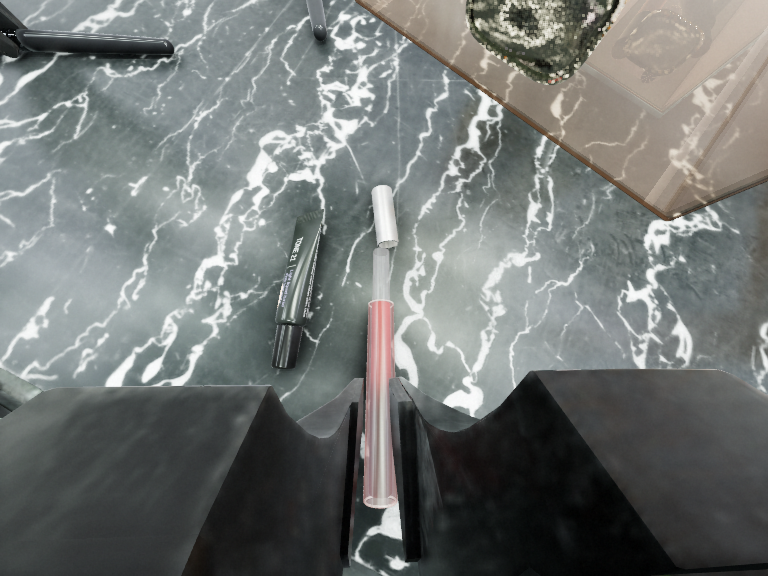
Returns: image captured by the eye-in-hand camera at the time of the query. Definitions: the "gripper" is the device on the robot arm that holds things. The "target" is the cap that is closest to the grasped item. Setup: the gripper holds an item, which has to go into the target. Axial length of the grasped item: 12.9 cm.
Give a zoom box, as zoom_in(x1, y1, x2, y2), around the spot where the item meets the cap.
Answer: zoom_in(330, 220, 430, 320)
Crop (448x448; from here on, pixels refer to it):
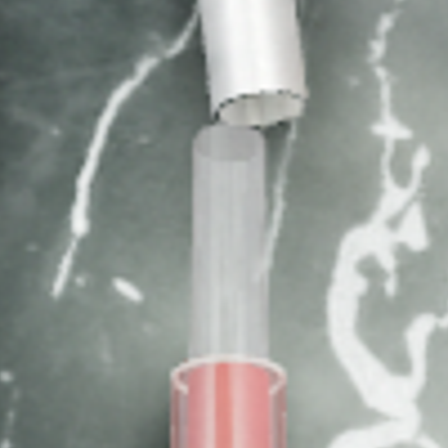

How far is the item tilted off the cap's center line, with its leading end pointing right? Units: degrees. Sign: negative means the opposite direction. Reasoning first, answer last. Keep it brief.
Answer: Leading end at (229, 143)
30 mm back along its center line: (228, 330)
If it were straight, that would be at (251, 343)
The difference has a component of 20.3 px left
At about 7.24 px/mm, that's 20.3 / 7.24 = 2.8 mm
Its tail end leans asin(2.8 / 30) = 5° that way, so its leading end points right
So: 5

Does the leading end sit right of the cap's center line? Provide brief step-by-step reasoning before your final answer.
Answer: Leading end at (229, 143), cap at (260, 110)
Gap along the axis ≈ 4.0 mm
Pushed straight in, it lands at (226, 117)
Its miss has a component of 34.1 px left
Scale that way ≈ 6.81 px/mm
Offset = 34.1 / 6.81 = 5.0 mm
So: no

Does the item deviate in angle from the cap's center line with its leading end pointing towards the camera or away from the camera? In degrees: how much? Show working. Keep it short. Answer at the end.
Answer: If it were straight, the item would be seen about 70° from end-on
It's seen about 56° from end-on
Its tail end leans 70 - 56 = 14° towards the camera, so its leading end points away from the camera
So: 14° away

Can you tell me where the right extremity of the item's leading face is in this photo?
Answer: (265, 141)

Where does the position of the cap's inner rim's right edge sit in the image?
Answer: (300, 105)

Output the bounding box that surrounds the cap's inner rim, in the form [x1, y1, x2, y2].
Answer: [220, 93, 300, 125]

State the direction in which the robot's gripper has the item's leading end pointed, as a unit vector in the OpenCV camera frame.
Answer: [0.00, -0.90, 0.43]

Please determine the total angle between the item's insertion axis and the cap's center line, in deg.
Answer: 15
